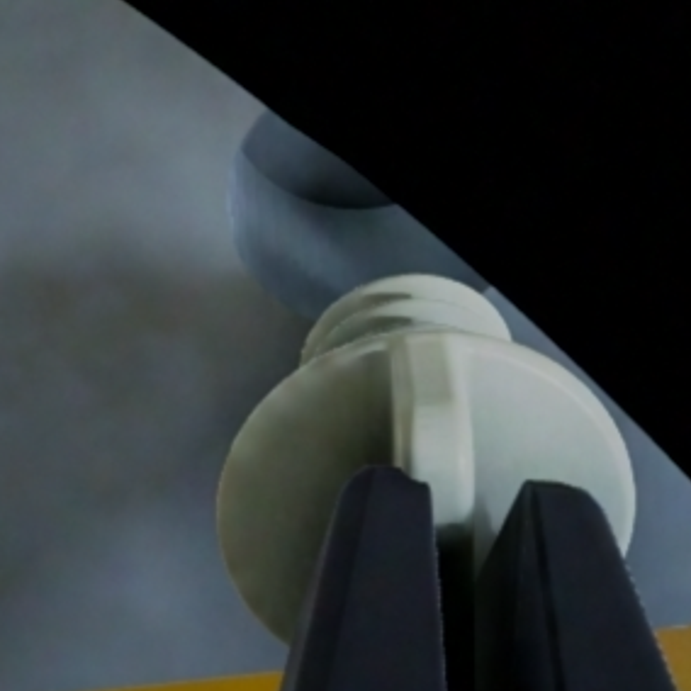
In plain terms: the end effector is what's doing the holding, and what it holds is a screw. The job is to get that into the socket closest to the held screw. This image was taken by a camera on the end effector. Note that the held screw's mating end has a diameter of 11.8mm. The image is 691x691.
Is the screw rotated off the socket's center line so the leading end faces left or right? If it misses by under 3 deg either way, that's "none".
none
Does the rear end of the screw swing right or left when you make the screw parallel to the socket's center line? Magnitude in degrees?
Right, 1 deg
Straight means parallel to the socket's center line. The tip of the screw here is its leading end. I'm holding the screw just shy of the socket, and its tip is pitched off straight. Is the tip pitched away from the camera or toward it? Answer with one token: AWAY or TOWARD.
AWAY
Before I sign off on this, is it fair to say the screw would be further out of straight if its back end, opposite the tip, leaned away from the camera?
No
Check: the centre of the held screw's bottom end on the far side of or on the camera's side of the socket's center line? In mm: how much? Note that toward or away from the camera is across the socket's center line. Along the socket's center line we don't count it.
Far side, 8 mm
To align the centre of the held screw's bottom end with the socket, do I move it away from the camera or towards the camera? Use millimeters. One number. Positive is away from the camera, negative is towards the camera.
-8
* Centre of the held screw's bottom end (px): (407,353)
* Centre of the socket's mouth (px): (381,199)
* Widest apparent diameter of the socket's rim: 310 px
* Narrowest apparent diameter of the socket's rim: 269 px
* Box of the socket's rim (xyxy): [226, 60, 535, 330]
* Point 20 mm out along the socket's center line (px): (417,410)
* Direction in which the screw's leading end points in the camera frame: [-0.05, -0.39, 0.92]
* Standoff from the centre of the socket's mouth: 4 mm
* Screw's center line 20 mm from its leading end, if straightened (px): (448,593)
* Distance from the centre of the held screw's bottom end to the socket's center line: 8 mm
